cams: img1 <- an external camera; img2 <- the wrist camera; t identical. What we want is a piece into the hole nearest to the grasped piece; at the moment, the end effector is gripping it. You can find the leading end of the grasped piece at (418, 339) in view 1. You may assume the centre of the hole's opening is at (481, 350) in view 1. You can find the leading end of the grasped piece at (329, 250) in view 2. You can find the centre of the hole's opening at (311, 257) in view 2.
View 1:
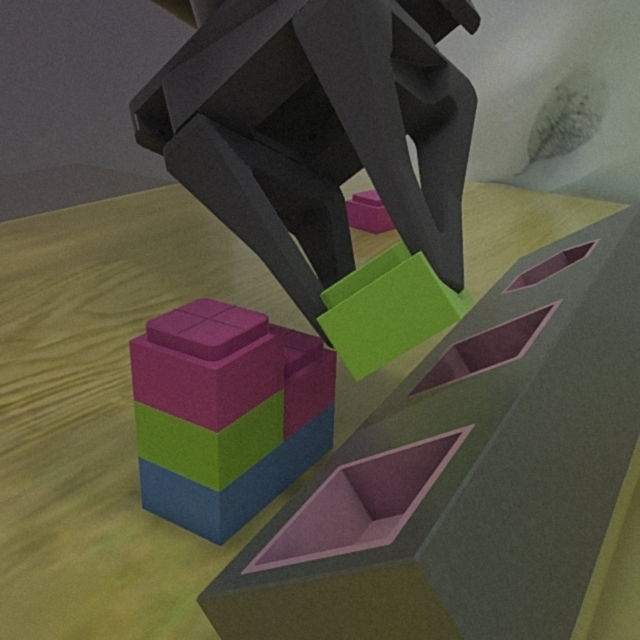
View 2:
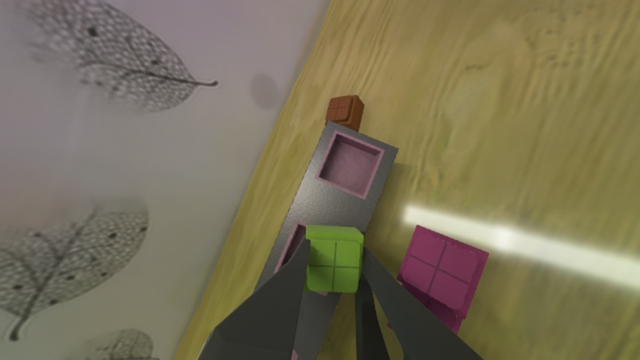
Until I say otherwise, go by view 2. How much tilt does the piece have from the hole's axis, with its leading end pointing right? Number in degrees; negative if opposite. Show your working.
Leading end at (329, 250)
20 mm back along its center line: (333, 263)
If it were straight, that would be at (331, 259)
The difference has a component of 2.0 px right
At about 1.85 px/mm, that's 2.0 / 1.85 = 1.1 mm
Its tail end leans asin(1.1 / 20) = 3° that way, so its leading end points left
Final answer: -3
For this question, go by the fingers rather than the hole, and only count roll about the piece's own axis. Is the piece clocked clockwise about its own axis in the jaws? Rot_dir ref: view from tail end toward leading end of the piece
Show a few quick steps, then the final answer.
Across its leading end, its midline runs from (304, 249) to (354, 252)
Square in the fingers, that would run from (305, 245) to (353, 256)
So it's rolled about 9° counterclockwise
Final answer: no
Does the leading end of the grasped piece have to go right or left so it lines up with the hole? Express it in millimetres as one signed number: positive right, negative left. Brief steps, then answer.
Leading end at (329, 250), hole at (311, 257)
Gap along the axis ≈ 12.0 mm
Pushed straight in, it lands at (328, 246)
Its miss has a component of 17.8 px right
Scale that way ≈ 1.44 px/mm
Offset = 17.8 / 1.44 = 12.4 mm
Final answer: -12.4
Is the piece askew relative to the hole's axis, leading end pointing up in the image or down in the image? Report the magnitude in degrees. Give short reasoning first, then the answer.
Leading end at (329, 250)
20 mm back along its center line: (333, 263)
If it were straight, that would be at (331, 259)
The difference has a component of 3.8 px down in the image
At about 1.91 px/mm, that's 3.8 / 1.91 = 2.0 mm
Its tail end leans asin(2.0 / 20) = 6° that way, so its leading end points up in the image
Final answer: up, 6 degrees
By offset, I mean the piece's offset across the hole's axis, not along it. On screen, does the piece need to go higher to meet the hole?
No
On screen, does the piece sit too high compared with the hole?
Yes
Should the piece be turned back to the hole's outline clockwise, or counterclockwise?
clockwise
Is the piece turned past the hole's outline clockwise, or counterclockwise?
counterclockwise
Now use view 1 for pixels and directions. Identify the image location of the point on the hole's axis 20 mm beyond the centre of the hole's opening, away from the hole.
(445, 287)
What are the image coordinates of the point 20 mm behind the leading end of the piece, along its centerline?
(378, 277)
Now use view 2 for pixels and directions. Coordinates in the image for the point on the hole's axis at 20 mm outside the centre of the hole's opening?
(309, 266)
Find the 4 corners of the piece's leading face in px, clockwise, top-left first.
(306, 224), (356, 227), (352, 277), (302, 274)
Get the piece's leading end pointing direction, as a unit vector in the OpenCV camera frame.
[-0.05, 0.01, 1.00]
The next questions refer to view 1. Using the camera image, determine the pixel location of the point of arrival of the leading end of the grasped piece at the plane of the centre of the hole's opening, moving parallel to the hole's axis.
(440, 377)
